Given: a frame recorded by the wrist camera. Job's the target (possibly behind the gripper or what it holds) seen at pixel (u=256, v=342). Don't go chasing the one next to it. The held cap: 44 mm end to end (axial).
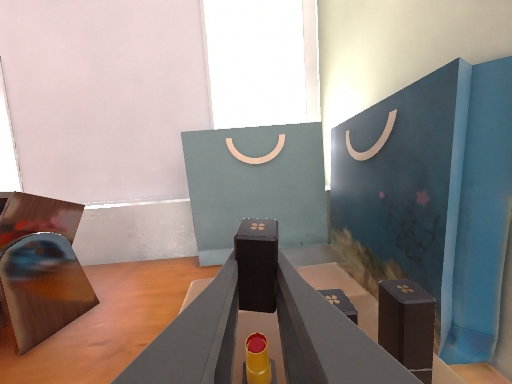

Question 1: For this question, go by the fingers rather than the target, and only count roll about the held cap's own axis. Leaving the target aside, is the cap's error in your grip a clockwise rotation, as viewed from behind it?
Yes
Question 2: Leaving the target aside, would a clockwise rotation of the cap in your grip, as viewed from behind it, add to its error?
Yes
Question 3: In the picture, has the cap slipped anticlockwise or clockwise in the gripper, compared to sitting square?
clockwise
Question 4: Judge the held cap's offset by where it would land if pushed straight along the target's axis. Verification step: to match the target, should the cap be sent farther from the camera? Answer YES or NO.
NO
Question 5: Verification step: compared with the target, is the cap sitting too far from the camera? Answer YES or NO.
YES
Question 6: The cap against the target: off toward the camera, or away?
away
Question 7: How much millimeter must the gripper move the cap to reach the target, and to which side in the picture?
3.2 mm to the left
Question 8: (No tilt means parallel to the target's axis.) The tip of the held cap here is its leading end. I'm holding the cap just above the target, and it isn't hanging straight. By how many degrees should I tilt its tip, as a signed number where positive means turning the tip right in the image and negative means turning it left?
3°
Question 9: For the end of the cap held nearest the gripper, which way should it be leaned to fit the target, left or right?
left
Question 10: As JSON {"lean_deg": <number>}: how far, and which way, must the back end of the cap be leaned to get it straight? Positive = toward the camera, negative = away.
{"lean_deg": -11}
